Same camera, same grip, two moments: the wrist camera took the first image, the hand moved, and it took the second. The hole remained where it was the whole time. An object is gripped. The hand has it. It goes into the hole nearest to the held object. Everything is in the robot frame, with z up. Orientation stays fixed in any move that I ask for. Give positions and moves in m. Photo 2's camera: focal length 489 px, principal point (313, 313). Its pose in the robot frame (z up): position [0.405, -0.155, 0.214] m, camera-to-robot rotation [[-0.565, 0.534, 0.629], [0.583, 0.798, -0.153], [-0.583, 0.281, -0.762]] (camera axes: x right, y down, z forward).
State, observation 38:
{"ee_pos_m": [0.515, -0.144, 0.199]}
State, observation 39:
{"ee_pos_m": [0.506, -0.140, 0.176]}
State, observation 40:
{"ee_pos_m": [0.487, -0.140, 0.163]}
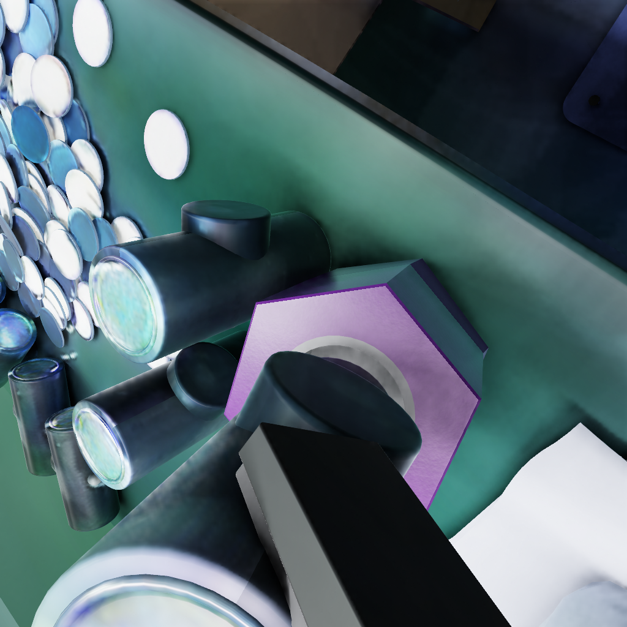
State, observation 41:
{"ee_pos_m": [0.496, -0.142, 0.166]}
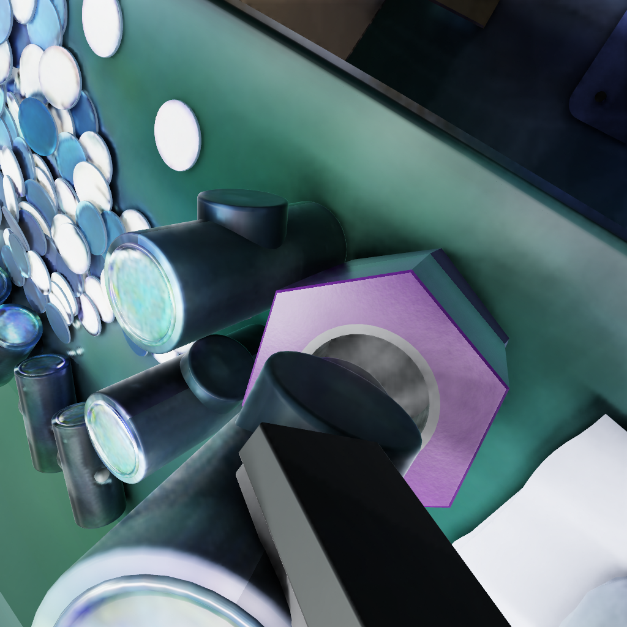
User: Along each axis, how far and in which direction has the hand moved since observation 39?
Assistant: [-0.010, -0.002, -0.010]

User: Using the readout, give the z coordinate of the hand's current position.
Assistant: 0.166 m

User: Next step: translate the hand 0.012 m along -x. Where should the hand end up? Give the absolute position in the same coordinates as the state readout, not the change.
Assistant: [0.484, -0.142, 0.166]
